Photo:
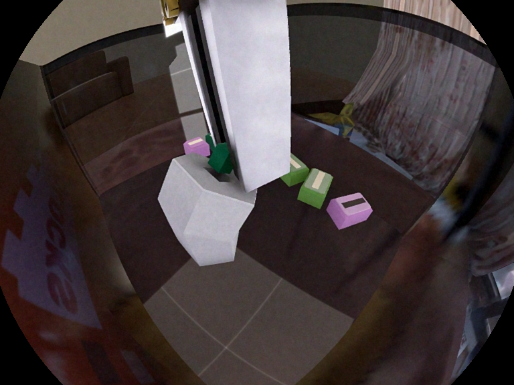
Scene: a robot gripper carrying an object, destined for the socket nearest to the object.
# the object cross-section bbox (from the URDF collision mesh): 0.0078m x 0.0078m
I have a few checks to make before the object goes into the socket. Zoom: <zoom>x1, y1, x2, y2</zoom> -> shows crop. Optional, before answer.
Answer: <zoom>150, 130, 250, 230</zoom>
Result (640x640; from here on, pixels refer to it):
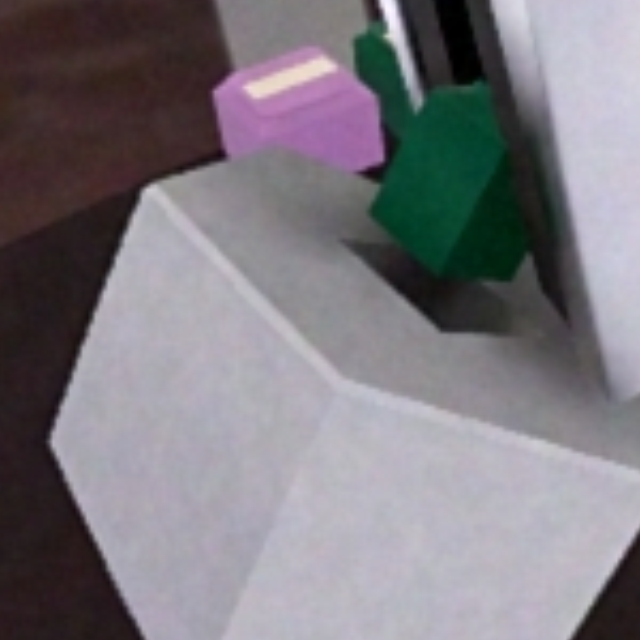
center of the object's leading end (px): x=439, y=248
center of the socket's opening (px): x=443, y=288
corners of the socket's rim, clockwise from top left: x=336, y=238, x=445, y=251, x=547, y=337, x=441, y=333
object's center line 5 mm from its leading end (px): x=473, y=184
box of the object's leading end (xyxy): [366, 213, 511, 282]
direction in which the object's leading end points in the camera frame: [-0.50, 0.81, 0.30]
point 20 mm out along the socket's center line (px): x=593, y=17
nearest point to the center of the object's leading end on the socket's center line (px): x=451, y=273
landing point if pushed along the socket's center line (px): x=431, y=263
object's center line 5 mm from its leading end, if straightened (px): x=473, y=184
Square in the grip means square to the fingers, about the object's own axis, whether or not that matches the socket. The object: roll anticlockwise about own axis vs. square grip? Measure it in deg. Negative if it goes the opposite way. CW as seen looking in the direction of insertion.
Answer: 21
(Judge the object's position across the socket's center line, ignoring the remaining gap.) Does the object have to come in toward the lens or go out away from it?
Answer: in
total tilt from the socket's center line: 1°
